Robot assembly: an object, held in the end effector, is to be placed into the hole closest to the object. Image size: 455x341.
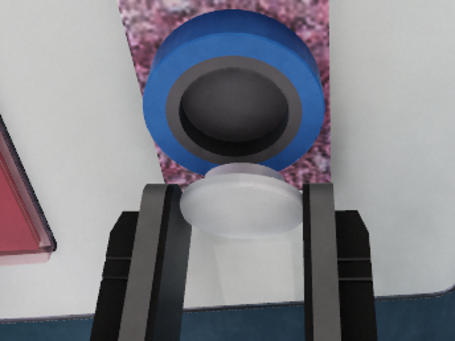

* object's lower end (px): (244, 182)
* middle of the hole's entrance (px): (234, 114)
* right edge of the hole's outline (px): (288, 116)
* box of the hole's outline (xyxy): [178, 67, 288, 156]
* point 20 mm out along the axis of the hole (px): (231, 162)
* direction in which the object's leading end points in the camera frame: [0.02, -0.84, 0.54]
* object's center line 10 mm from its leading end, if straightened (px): (243, 213)
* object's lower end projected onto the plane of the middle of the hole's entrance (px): (245, 114)
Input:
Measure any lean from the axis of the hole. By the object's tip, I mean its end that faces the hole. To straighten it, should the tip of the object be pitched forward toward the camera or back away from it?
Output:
The tip should be pitched back away from the camera.
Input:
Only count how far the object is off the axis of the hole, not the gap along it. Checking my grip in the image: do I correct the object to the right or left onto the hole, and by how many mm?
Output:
Left, 3.2 mm
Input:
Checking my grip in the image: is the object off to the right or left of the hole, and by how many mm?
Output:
Right, 3.2 mm
